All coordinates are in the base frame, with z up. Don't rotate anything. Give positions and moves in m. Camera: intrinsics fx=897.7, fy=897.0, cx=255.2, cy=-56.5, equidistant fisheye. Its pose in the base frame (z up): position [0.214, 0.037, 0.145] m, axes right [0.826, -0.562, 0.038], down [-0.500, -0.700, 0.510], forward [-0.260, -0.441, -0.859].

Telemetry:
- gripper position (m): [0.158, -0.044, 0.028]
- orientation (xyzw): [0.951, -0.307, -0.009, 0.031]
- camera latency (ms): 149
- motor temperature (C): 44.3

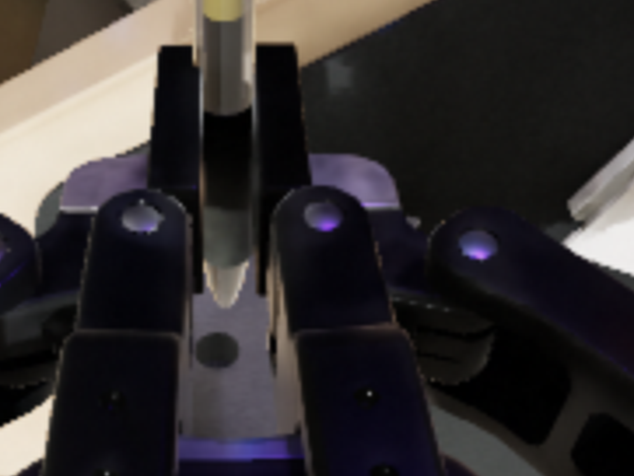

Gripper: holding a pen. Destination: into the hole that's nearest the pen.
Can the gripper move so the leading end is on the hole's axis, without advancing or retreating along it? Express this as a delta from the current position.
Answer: [-0.002, 0.001, 0.002]

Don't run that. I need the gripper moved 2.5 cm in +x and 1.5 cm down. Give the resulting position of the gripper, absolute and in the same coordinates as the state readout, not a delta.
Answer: [0.183, -0.044, 0.013]
